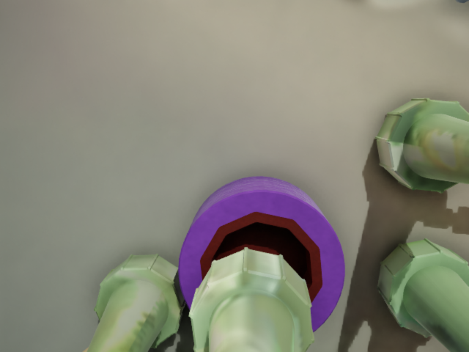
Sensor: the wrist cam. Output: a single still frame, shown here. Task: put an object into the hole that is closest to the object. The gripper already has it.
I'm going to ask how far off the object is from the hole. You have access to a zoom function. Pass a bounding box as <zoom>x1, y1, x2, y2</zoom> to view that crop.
<zoom>170, 162, 360, 352</zoom>
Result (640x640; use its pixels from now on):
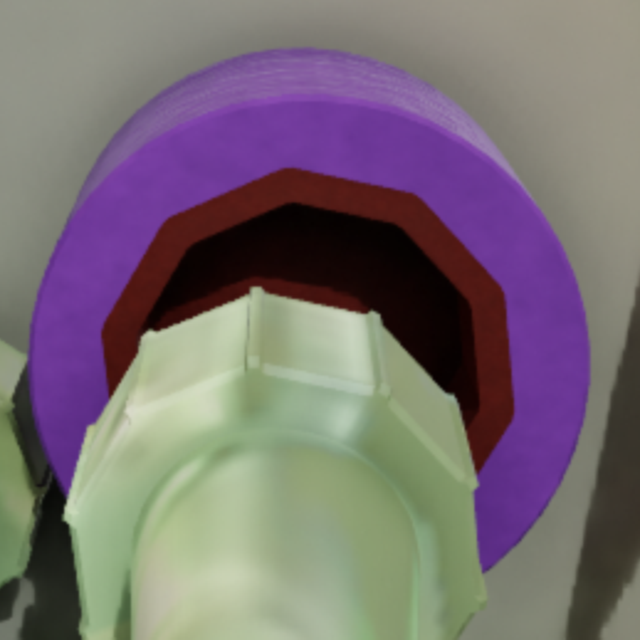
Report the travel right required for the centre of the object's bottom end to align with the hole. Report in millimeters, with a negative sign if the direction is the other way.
3.3
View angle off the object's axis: 26 deg
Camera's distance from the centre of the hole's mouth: 15.6 cm
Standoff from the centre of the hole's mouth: 18.6 mm
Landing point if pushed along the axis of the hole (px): [274, 387]
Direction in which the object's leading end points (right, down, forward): [0.04, -0.20, 0.98]
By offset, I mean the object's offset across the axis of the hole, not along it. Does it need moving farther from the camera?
No.
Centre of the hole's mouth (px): [308, 372]
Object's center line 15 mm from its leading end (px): [275, 559]
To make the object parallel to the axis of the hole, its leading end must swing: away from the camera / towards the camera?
Away
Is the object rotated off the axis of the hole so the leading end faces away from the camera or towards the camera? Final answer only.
Towards
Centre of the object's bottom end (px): [276, 467]
